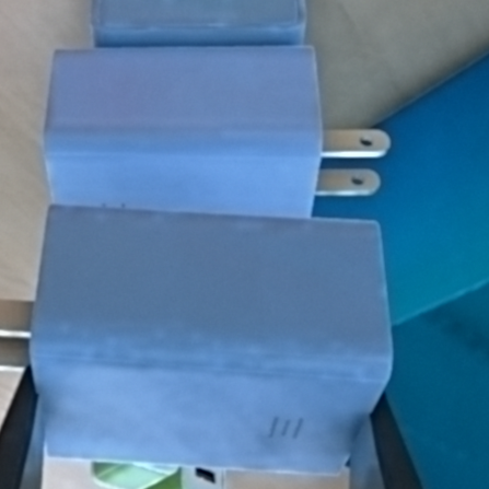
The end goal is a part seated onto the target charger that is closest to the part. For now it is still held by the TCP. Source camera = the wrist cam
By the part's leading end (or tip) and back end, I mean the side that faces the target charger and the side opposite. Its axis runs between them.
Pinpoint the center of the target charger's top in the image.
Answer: x=182, y=215
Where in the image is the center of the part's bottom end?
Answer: x=203, y=277
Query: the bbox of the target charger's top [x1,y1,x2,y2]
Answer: [41, 146, 324, 273]
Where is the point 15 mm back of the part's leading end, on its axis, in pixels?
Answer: x=201, y=349
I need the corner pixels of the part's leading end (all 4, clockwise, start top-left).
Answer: x=49, y=196, x=377, y=214, x=328, y=344, x=62, y=328
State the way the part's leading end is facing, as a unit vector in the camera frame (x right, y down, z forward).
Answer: [0.06, -0.83, 0.55]
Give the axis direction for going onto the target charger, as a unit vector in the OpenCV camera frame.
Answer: [0.04, -0.83, 0.56]
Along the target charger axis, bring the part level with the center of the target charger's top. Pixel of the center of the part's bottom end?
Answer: x=202, y=172
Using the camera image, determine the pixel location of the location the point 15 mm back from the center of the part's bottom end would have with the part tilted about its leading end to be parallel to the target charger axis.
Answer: x=203, y=349
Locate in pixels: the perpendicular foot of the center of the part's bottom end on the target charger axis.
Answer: x=180, y=317
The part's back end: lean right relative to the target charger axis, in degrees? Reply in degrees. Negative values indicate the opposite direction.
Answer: -1
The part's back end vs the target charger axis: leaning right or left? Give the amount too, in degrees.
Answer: 1° left
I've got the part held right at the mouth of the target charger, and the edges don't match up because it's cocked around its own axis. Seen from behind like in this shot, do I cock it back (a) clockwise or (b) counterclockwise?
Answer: b
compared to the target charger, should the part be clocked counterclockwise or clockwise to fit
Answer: counterclockwise
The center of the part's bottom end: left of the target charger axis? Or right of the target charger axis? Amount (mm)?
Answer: 4 mm right
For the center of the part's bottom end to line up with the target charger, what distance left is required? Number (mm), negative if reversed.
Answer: +4
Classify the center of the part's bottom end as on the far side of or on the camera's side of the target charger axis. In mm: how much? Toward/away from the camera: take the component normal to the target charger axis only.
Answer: 14 mm to the camera's side
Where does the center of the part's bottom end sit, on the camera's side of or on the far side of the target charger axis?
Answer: Camera's side
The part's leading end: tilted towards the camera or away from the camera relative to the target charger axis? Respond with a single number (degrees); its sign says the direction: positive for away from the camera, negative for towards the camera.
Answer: -1
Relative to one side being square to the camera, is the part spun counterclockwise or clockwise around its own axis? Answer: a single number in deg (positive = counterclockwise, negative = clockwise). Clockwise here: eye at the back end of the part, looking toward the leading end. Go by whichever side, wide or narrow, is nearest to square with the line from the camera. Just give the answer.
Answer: -4
